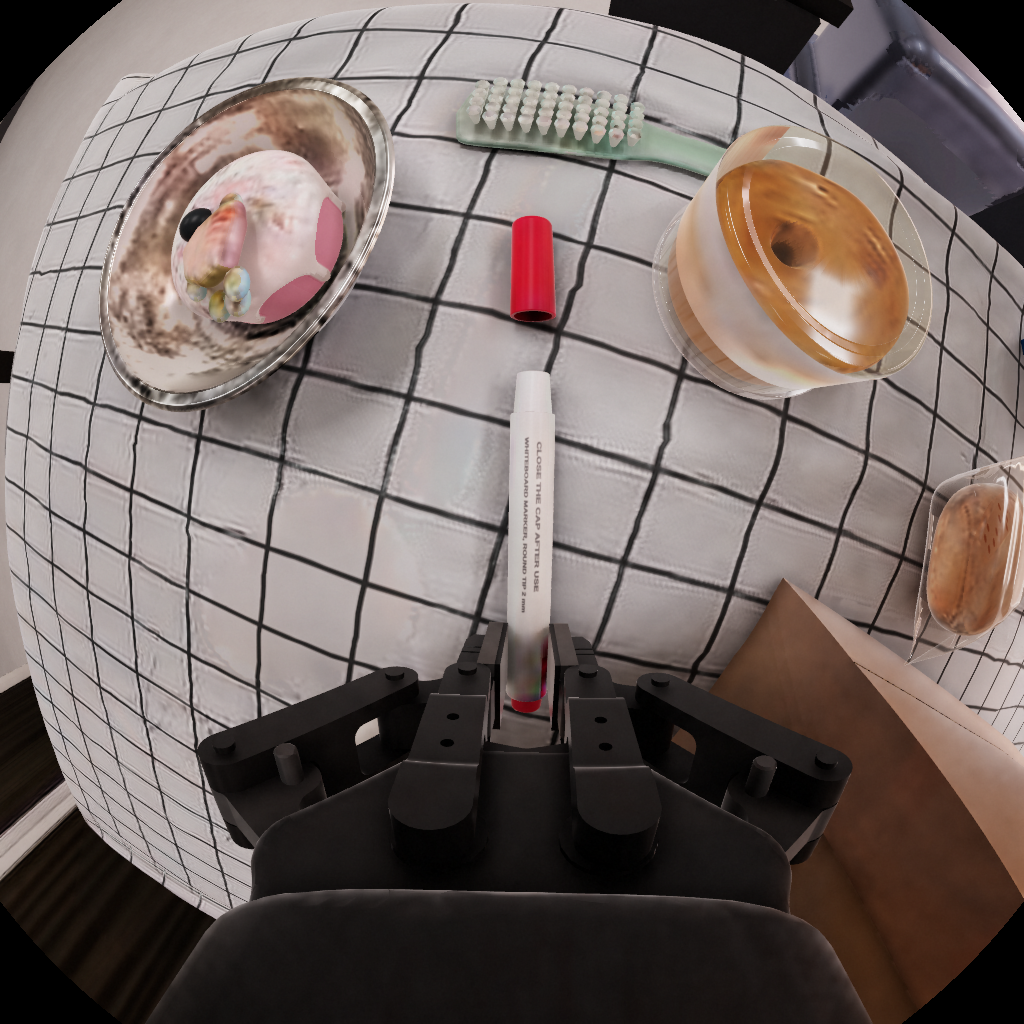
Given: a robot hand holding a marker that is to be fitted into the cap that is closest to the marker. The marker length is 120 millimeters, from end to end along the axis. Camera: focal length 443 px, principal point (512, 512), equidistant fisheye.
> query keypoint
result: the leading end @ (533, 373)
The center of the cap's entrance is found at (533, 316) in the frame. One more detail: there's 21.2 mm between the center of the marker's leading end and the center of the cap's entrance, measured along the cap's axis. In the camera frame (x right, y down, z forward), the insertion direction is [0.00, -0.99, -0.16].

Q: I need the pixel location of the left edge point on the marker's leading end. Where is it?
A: (516, 373)
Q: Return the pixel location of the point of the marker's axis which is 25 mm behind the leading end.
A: (532, 447)
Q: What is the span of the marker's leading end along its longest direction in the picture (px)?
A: 33
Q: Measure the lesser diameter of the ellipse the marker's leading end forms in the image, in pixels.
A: 7
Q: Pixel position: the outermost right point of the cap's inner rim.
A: (552, 316)
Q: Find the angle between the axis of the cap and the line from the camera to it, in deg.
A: 74
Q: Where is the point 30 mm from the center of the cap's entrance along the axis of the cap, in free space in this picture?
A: (533, 400)
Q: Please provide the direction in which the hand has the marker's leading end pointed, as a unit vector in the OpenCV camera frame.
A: [0.02, -1.00, -0.08]
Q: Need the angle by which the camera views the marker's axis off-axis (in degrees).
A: 77
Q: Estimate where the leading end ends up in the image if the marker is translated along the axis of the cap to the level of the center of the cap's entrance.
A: (532, 314)
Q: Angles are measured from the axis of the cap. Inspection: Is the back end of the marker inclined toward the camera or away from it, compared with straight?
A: The back end is inclined 5° toward the camera.
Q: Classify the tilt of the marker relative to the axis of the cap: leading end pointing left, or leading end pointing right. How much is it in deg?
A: 1 deg right
